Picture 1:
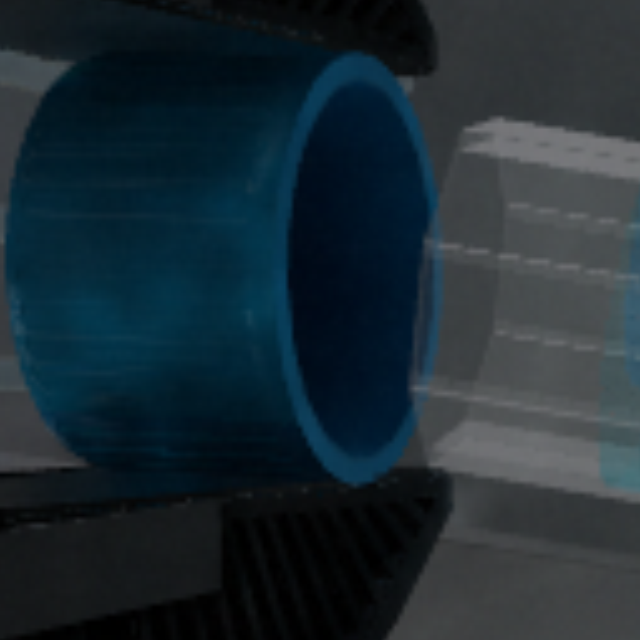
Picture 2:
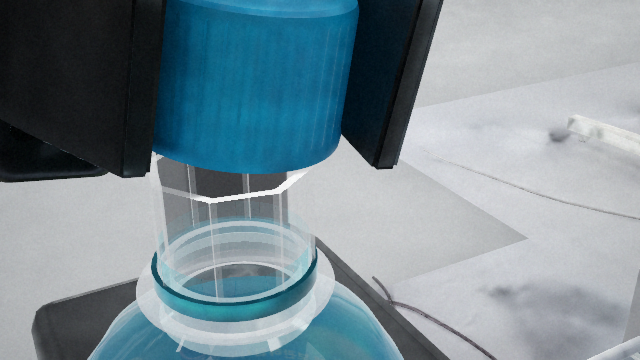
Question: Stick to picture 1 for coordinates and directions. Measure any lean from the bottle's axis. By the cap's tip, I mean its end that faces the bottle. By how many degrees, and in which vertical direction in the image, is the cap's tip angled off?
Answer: 8° up
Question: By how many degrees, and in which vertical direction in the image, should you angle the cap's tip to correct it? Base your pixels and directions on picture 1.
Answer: 8° down
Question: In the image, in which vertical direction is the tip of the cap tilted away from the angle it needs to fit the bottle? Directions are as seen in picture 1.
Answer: Up
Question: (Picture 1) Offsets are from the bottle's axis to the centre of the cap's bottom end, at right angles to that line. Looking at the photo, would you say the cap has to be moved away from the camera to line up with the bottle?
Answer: No
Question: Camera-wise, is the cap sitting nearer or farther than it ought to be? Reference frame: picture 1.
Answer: farther
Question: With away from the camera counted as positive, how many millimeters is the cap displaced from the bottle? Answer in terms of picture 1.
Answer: 3 mm
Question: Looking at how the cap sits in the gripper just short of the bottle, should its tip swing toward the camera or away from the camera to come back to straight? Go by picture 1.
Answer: Its tip should swing 6° away from the camera.
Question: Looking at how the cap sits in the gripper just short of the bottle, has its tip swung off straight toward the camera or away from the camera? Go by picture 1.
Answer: Its tip has swung 6° toward the camera.
